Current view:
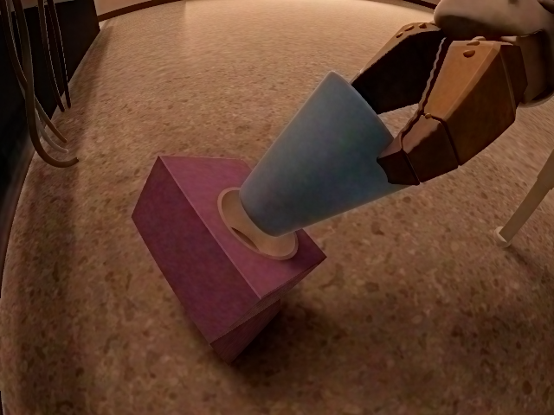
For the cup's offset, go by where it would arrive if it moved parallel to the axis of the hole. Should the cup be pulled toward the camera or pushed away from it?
pushed
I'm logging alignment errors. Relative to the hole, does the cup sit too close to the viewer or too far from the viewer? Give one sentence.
It sits too close to the viewer.
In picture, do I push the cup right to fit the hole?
Yes
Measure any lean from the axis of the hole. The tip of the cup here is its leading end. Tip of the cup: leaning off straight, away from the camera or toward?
Toward
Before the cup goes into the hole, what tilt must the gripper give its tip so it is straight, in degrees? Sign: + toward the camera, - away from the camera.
-5°
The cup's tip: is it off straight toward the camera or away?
Toward, by 5°.
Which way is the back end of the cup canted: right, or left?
It's canted right.
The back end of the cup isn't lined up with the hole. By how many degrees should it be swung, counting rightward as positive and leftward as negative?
-12°
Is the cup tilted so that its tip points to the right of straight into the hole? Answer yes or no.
no
